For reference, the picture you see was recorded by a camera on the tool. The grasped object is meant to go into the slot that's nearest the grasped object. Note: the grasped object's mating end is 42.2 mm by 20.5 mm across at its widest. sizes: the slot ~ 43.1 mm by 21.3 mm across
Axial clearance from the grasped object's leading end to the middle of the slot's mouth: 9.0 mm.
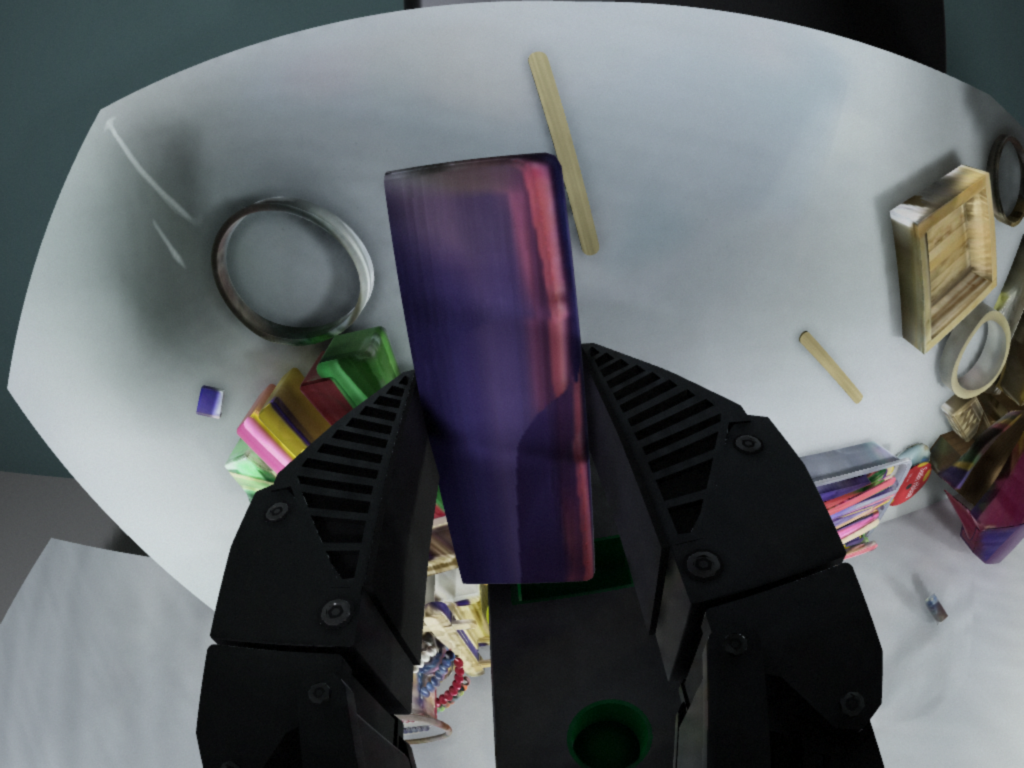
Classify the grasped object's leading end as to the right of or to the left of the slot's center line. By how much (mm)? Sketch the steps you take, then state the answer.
Leading end at (529,564), slot at (577,567)
Gap along the axis ≈ 9.0 mm
Pushed straight in, it lands at (531,579)
Its miss has a component of 46.8 px to the left
Scale that way ≈ 2.86 px/mm
Offset = 46.8 / 2.86 = 16.4 mm
Final answer: Left, 16.4 mm
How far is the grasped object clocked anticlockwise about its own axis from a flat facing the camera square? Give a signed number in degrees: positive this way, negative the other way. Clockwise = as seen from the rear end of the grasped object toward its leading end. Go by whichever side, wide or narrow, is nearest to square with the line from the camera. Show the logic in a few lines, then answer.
Across its leading end, its midline runs from (467,566) to (591,560)
Square to the camera, that would run from (467,571) to (590,555)
So it's rolled about 7° clockwise
Final answer: -7
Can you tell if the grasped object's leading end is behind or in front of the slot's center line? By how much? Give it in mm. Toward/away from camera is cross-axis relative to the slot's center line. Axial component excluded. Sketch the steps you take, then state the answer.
Leading end at (529,564), slot at (577,567)
Gap along the axis ≈ 9.0 mm
Pushed straight in, it lands at (531,579)
Its miss has a component of 6.9 px toward the viewer
Scale that way ≈ 2.3 px/mm
Offset = 6.9 / 2.3 = 3.0 mm
Final answer: In front, 3.0 mm
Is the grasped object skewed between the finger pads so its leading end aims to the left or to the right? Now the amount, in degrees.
Left, 2°
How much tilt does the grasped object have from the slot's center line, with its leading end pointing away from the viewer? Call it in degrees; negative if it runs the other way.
-5
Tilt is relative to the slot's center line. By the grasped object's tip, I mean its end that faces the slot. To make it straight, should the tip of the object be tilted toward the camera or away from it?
The tip should be tilted 5° away from the camera.
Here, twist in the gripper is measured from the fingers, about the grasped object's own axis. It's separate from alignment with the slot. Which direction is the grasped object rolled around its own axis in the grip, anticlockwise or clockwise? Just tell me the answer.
Clockwise
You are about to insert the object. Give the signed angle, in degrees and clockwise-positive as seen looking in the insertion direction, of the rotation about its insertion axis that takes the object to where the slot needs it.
-6°
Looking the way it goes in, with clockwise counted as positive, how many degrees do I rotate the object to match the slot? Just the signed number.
-6
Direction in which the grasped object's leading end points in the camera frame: [0.11, 0.89, 0.44]
